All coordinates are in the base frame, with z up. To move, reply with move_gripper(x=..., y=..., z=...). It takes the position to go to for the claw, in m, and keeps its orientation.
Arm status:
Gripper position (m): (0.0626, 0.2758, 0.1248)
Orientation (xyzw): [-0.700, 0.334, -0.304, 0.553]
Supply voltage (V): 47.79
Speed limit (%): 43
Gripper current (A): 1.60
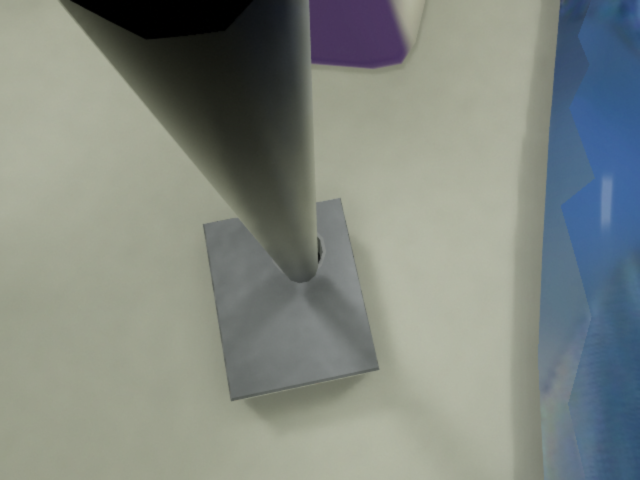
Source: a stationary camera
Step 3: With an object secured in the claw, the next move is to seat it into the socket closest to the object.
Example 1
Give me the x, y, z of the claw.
(0.0626, 0.2758, 0.1248)
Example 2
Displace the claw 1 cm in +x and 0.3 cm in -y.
move_gripper(x=0.0726, y=0.2728, z=0.1248)
